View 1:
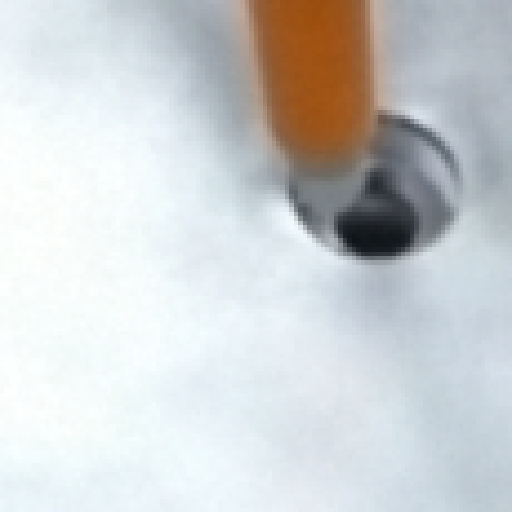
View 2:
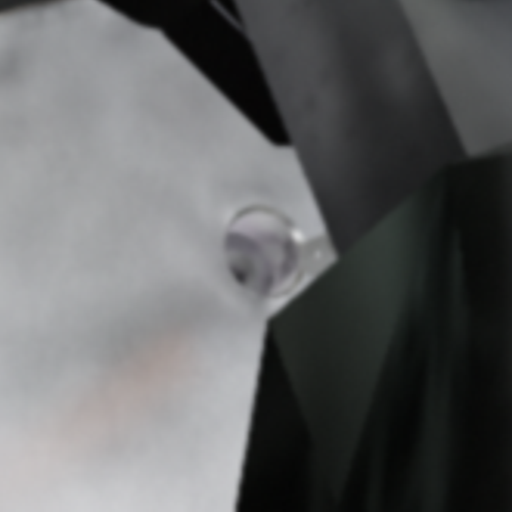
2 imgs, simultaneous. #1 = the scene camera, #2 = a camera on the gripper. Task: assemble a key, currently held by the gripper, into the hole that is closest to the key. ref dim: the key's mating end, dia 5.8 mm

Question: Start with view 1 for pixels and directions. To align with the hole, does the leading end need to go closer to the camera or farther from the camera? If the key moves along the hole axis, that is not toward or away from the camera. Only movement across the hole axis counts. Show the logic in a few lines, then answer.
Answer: View 1: leading end at (329, 190), hole at (376, 185)
View 2: leading end at (310, 262), hole at (266, 251)
Let g be the gap along the axis, d the offset away from view 1's camera, and s the offset to the right in view 1
s ≈ -3.4 mm
In view 1 it looks -0.5 mm out along the axis: 0.45 g + 0.89 d + 0.02 s = -0.5
In view 2 it looks 3.7 mm out along the axis: 0.69 g - 0.51 d + 0.51 s = 3.7
Solving: g = 5.5 mm, d = -3.3 mm
Final answer: Farther
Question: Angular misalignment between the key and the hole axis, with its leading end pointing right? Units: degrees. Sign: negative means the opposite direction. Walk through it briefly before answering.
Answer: Leading end at (329, 190)
10 mm back along its center line: (322, 124)
If it were straight, that would be at (327, 127)
The difference has a component of 4.5 px left
At about 14.65 px/mm, that's 4.5 / 14.65 = 0.3 mm
Its tail end leans asin(0.3 / 10) = 2° that way, so its leading end points right
Final answer: 2
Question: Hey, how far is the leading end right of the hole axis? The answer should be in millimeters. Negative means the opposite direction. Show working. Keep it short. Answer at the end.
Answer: Leading end at (329, 190), hole at (376, 185)
Gap along the axis ≈ 5.4 mm
Pushed straight in, it lands at (331, 222)
Its miss has a component of 45.6 px left
Scale that way ≈ 13.33 px/mm
Offset = 45.6 / 13.33 = 3.4 mm
Final answer: -3.4
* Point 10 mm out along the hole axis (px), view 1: (375, 124)
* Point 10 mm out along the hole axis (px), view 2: (314, 217)
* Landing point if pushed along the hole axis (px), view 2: (284, 280)
